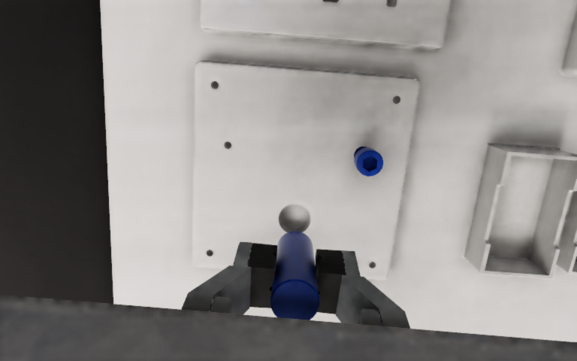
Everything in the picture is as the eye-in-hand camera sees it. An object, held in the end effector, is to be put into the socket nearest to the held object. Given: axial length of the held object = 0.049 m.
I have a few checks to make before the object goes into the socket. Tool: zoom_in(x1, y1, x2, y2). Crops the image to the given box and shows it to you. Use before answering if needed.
zoom_in(220, 160, 380, 320)
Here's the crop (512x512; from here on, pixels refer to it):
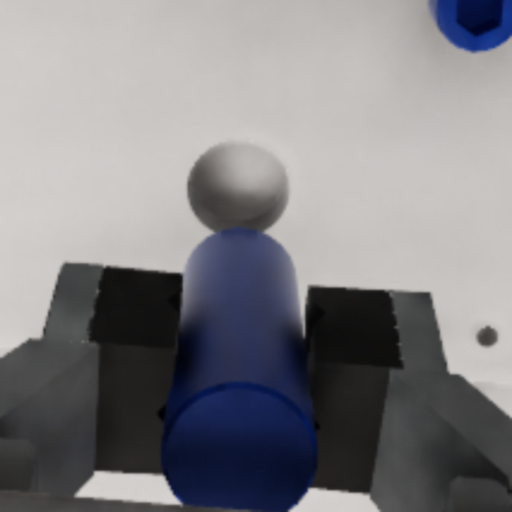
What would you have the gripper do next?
Tilt the object's tail end 4.0 degrees away from the camera, pivoting on its leading end. Then push it straight in.
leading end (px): [239, 281]
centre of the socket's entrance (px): [238, 189]
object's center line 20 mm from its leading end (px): [239, 340]
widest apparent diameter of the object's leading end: 115 px
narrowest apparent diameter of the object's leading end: 108 px
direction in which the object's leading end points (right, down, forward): [0.02, -0.19, 0.98]
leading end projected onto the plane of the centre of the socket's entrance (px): [236, 190]
